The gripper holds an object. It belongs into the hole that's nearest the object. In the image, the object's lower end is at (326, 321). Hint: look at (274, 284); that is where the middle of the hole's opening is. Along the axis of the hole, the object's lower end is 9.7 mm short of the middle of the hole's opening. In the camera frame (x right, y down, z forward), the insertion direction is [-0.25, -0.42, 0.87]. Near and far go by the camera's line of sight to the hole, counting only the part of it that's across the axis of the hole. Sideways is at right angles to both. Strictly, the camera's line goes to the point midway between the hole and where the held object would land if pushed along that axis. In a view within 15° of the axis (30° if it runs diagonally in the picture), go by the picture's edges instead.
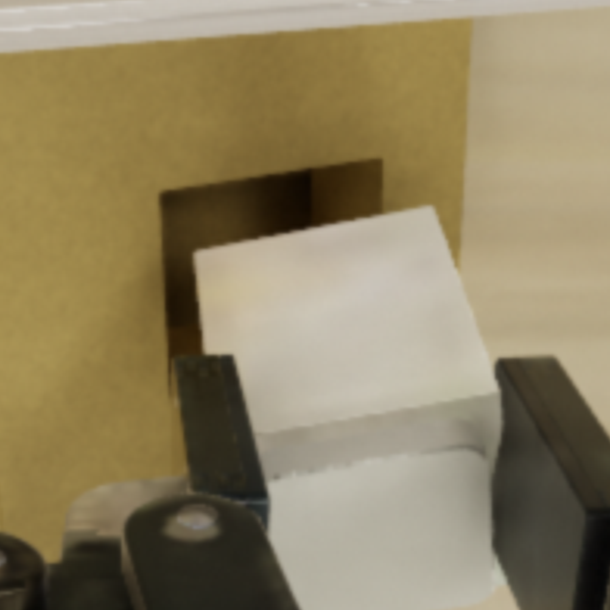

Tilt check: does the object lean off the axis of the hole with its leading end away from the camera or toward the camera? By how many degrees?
0°
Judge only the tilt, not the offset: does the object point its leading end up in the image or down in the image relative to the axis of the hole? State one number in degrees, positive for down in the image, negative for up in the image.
-20
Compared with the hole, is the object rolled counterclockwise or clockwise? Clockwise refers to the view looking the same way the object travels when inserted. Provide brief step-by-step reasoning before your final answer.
Across its leading end, its midline runs from (213, 342) to (441, 300)
Matched to the hole, that would run from (211, 326) to (441, 317)
So it's rolled about 11° counterclockwise
=> Counterclockwise
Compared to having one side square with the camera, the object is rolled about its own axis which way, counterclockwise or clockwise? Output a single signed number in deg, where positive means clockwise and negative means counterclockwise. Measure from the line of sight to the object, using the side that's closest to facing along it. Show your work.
Across its leading end, its midline runs from (213, 342) to (441, 300)
Square to the camera, that would run from (214, 347) to (441, 295)
So it's rolled about 3° clockwise
=> 3
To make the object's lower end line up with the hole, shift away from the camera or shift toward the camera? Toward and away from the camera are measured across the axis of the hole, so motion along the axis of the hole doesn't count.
Toward
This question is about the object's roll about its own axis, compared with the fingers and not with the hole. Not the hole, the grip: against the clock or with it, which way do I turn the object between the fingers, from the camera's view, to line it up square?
with
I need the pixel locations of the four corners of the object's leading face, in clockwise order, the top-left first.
(192, 250), (433, 204), (449, 387), (231, 425)
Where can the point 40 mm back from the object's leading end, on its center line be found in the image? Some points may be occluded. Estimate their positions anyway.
(372, 526)
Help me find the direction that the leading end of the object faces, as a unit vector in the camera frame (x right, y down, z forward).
[-0.01, -0.64, 0.77]
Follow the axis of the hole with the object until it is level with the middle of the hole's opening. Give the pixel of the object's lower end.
(299, 296)
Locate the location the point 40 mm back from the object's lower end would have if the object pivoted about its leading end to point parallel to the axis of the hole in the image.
(465, 455)
